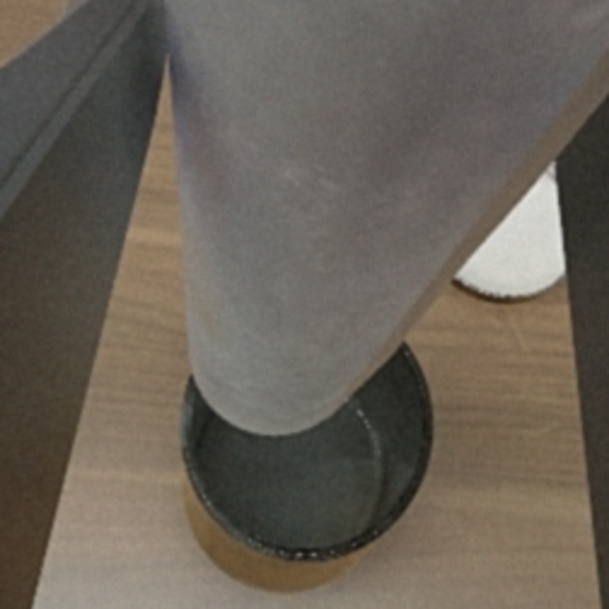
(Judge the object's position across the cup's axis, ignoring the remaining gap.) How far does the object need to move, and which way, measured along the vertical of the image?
9.4 mm toward the top
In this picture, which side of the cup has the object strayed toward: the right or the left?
It has strayed toward the left.
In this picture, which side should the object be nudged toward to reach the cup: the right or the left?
It should be nudged toward the right.
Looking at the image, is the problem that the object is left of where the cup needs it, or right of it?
It's left of it.
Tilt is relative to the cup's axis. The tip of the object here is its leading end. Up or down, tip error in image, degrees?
Up 6°
